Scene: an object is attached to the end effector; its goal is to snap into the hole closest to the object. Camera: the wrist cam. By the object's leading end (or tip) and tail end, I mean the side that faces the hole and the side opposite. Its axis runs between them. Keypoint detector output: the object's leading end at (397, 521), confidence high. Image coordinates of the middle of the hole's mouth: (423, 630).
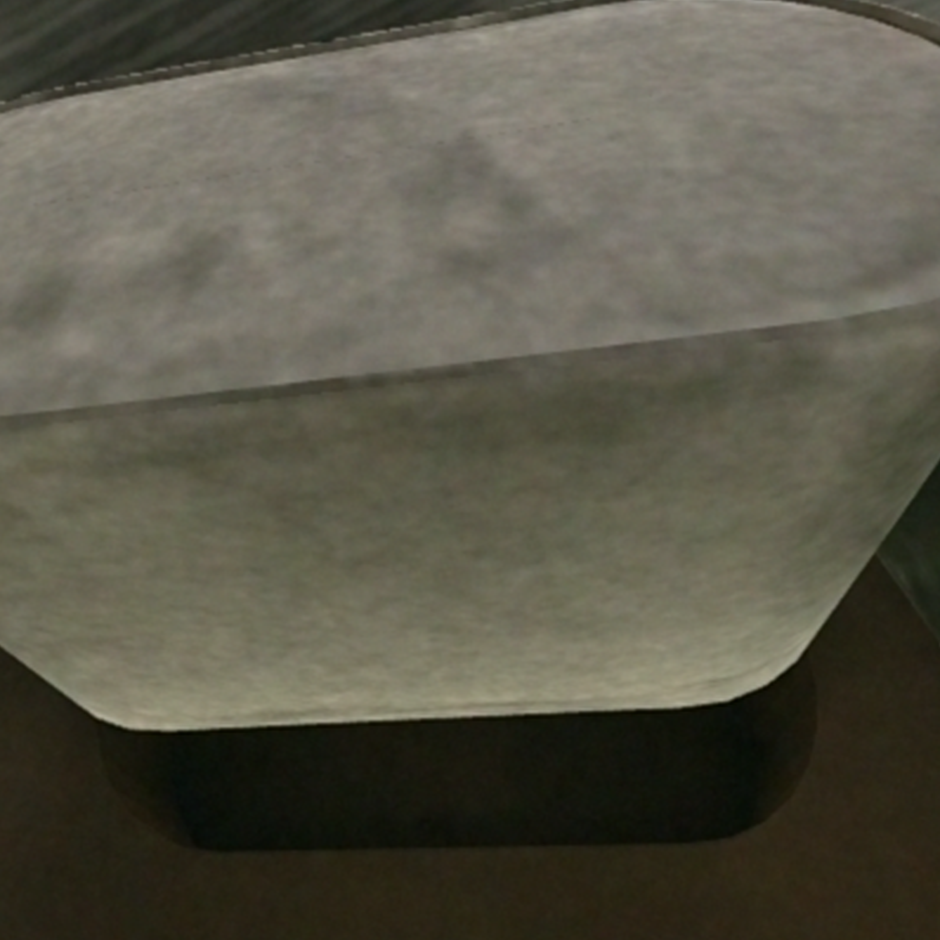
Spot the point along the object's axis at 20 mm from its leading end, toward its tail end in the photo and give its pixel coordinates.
(365, 398)
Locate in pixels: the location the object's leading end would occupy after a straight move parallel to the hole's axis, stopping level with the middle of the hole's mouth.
(416, 599)
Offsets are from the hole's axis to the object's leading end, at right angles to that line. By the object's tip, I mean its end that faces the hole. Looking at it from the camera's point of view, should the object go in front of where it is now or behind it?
front
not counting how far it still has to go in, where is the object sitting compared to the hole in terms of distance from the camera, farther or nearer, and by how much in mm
farther, 3.2 mm
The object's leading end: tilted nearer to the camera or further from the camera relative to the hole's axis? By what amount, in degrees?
0 degrees
